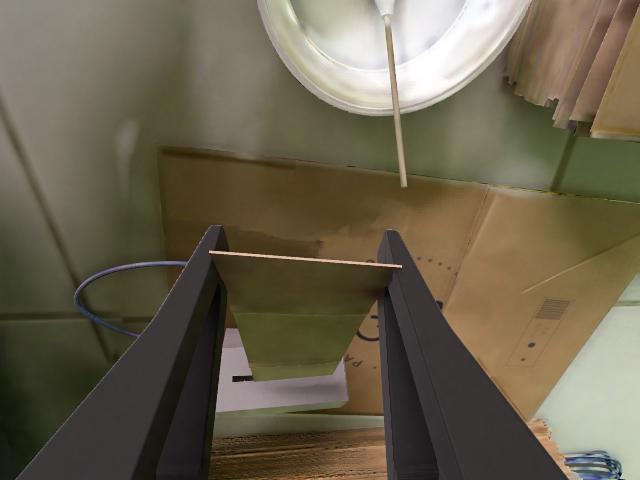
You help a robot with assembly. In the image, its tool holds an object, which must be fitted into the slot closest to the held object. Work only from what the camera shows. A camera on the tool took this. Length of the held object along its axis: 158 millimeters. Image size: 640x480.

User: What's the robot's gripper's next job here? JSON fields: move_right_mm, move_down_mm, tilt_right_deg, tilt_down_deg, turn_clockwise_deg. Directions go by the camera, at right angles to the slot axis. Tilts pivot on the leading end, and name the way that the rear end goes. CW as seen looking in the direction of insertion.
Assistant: {"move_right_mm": -12.2, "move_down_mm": -3.8, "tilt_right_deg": 4, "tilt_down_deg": -1, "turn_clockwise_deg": 0}

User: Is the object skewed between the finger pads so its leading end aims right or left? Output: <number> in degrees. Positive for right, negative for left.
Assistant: -1

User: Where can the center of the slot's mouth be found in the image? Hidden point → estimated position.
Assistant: (271, 376)

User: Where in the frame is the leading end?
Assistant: (293, 377)

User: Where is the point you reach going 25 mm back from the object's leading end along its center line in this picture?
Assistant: (294, 369)

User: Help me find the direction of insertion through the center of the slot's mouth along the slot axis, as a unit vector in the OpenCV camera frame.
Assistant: [-0.14, 0.49, 0.86]

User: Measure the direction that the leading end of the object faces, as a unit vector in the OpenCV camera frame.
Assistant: [-0.07, 0.48, 0.88]

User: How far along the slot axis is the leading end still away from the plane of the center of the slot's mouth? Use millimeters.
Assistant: Unclear when looking along the axis: roughly 9 to 37 mm. A look from the side would settle it.

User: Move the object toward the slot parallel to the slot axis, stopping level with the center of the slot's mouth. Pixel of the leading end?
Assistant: (291, 383)

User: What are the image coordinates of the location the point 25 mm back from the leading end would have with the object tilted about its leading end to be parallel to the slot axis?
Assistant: (298, 368)
